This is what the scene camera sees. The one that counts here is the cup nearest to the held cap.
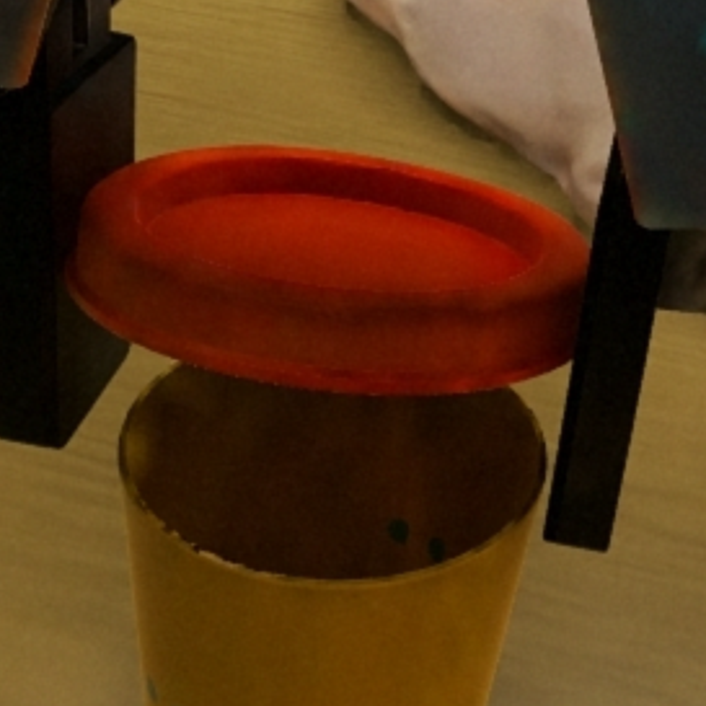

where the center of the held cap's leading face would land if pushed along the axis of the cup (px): (334, 441)

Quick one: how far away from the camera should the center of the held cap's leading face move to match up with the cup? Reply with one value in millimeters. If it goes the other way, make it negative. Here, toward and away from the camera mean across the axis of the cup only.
0.4
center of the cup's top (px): (334, 439)
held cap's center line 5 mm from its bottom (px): (340, 242)

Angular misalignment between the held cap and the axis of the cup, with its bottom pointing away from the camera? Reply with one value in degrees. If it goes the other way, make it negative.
-12

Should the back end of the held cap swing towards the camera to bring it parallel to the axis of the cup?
yes
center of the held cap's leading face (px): (336, 289)
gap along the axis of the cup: 19.2 mm

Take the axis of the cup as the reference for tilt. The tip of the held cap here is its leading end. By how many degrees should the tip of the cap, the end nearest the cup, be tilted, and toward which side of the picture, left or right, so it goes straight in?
4° to the right

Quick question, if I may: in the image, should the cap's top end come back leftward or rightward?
It should come back 4° leftward.
